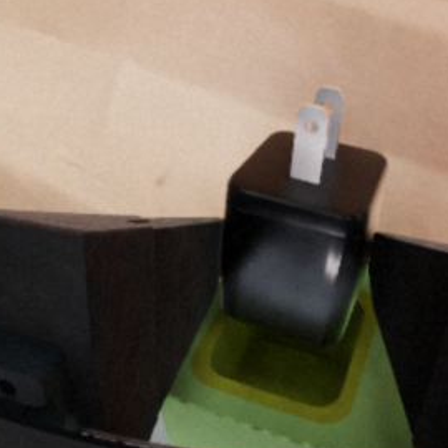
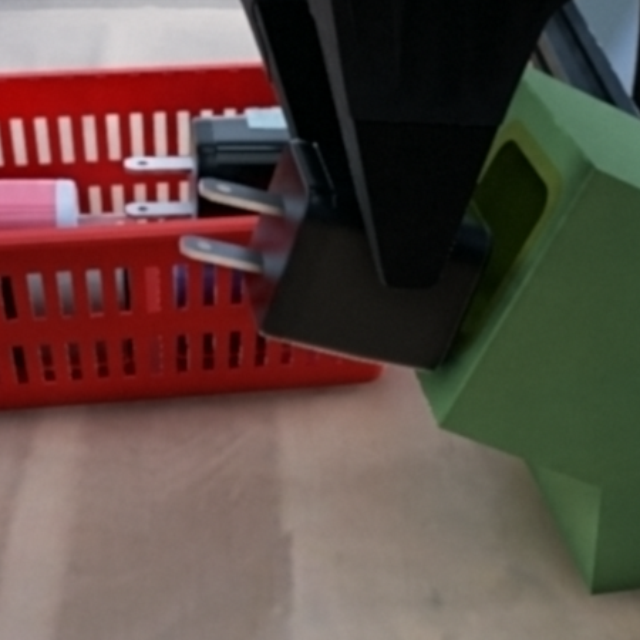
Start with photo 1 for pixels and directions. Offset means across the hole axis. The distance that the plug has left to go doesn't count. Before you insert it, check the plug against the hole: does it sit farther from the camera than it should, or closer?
Farther
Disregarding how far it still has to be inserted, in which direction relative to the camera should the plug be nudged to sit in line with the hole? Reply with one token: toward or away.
toward
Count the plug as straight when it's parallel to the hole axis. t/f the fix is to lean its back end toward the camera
true
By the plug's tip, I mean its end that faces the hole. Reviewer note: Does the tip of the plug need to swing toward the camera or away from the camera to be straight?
The tip needs to swing 9° away from the camera.
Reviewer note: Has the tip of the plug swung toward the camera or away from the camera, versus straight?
The tip has swung 9° toward the camera.
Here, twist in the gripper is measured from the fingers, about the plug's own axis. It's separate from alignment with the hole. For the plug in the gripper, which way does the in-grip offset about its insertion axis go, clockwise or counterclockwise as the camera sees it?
clockwise
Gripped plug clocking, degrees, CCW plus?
-16°
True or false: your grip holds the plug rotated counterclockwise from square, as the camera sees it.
False
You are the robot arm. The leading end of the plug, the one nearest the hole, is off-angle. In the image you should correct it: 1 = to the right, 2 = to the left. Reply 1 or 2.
1
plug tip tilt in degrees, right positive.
-2
